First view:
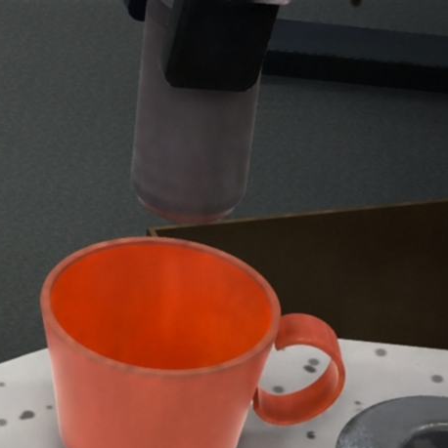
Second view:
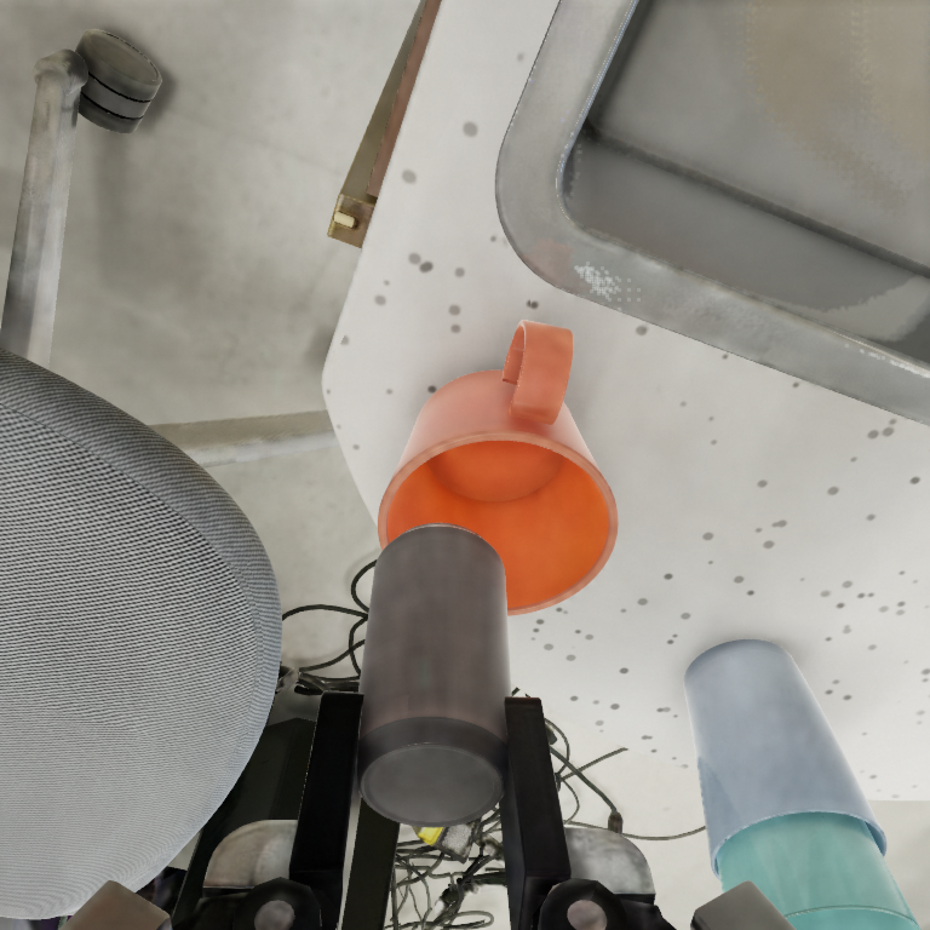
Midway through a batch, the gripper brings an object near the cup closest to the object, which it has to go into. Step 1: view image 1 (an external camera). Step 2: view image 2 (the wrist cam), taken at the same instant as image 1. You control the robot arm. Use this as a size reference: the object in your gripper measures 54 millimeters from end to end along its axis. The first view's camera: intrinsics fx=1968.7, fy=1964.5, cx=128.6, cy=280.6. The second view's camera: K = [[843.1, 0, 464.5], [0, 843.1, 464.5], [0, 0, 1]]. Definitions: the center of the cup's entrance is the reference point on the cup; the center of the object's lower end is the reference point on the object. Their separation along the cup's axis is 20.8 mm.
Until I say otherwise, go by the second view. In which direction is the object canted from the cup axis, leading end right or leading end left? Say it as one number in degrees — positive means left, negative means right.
0
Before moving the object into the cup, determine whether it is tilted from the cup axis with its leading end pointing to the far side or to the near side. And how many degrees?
0 degrees
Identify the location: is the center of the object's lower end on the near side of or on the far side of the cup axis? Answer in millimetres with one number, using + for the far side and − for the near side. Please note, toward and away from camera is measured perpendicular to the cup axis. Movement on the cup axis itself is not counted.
-9
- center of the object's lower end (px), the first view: (186, 197)
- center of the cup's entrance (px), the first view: (161, 301)
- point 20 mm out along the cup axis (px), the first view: (168, 232)
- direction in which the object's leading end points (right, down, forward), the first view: [-0.08, 0.82, 0.57]
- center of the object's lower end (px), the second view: (440, 564)
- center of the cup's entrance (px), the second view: (497, 533)
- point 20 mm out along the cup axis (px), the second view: (499, 591)
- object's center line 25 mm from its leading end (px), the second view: (436, 653)
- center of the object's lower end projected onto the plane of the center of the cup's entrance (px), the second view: (443, 504)
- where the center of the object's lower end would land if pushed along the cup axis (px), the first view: (179, 268)
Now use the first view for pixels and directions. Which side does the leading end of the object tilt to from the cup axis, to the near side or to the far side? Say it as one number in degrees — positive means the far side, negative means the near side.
0
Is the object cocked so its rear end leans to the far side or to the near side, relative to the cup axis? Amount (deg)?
0 degrees
